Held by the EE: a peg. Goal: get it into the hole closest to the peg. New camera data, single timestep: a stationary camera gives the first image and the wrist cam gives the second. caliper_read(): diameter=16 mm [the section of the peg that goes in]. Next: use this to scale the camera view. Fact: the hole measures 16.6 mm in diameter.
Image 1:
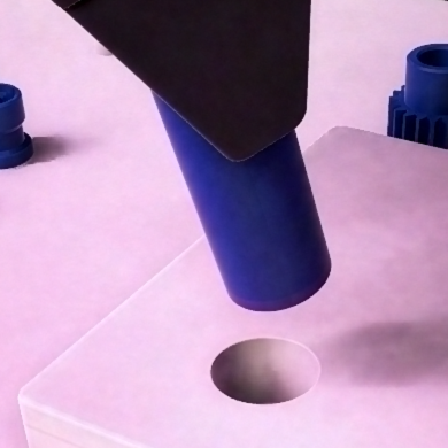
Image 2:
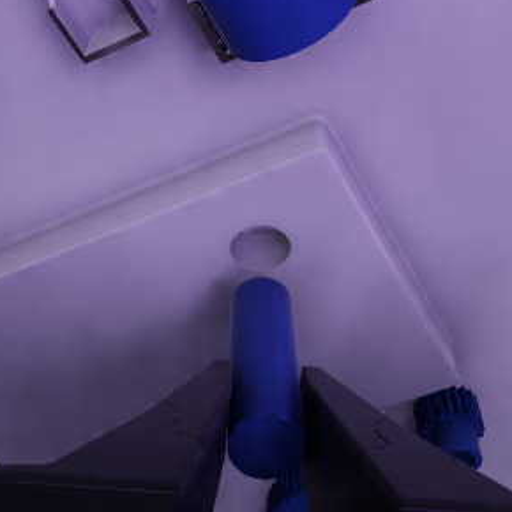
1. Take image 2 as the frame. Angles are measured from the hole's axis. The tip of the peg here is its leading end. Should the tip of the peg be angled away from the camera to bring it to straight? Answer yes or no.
no

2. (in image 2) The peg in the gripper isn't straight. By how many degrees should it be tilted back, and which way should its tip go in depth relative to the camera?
15°, tip toward the camera

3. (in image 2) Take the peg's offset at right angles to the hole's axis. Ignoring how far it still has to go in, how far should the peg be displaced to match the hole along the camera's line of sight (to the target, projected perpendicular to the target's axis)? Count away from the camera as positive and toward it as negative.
-2.8 mm

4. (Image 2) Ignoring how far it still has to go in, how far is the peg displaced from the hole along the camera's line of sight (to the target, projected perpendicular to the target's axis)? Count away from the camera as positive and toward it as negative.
+2.8 mm

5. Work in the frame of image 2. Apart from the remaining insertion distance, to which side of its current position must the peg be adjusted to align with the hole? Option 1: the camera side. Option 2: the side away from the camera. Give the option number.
1
